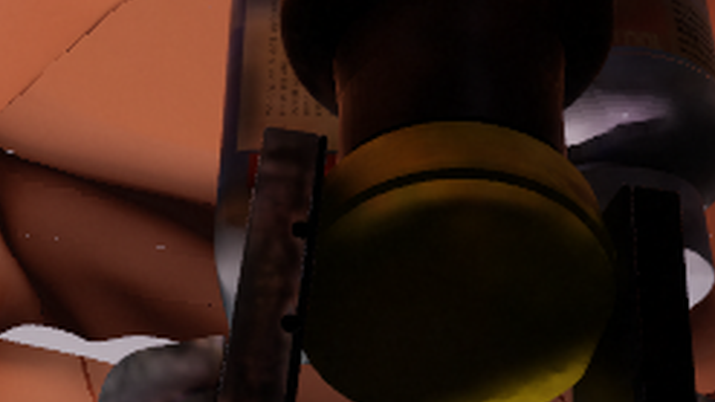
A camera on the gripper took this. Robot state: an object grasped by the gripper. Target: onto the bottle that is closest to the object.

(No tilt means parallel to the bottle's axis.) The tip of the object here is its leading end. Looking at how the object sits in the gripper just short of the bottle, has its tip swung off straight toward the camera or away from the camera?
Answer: Its tip has swung 21° away from the camera.
